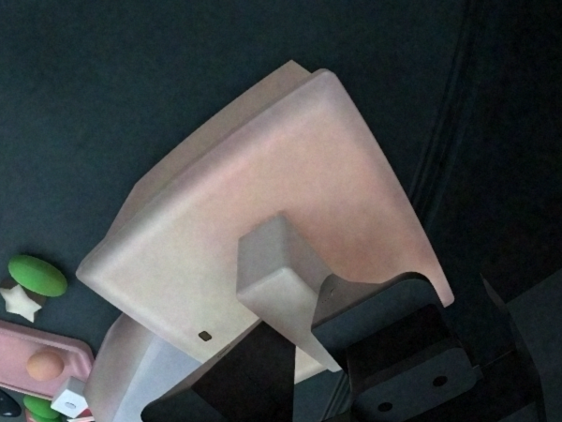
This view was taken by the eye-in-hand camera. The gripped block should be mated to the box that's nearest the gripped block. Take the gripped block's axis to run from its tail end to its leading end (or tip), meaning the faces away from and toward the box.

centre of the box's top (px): (282, 292)
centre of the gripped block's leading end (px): (304, 274)
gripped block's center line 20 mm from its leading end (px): (311, 306)
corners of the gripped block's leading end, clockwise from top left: (234, 240), (280, 209), (359, 302), (321, 322)
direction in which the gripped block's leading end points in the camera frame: [-0.13, -0.66, 0.74]
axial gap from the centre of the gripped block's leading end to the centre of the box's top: 5.6 mm
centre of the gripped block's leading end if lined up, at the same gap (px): (283, 299)
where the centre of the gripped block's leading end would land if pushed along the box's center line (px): (302, 267)
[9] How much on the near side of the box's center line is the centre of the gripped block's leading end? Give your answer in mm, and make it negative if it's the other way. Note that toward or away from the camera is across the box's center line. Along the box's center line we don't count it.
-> 13.7
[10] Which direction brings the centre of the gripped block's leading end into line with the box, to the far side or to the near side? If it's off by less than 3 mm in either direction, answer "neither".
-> far side
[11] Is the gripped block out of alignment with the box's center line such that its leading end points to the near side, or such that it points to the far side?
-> near side
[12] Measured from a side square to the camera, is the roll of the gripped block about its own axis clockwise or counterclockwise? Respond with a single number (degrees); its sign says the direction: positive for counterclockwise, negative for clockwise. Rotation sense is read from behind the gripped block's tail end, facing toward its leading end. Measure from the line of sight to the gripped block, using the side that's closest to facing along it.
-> 23.6
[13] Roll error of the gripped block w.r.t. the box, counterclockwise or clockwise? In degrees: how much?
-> counterclockwise, 0.2°
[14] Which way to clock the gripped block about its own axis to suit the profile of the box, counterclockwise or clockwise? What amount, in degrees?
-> clockwise, 0.2°
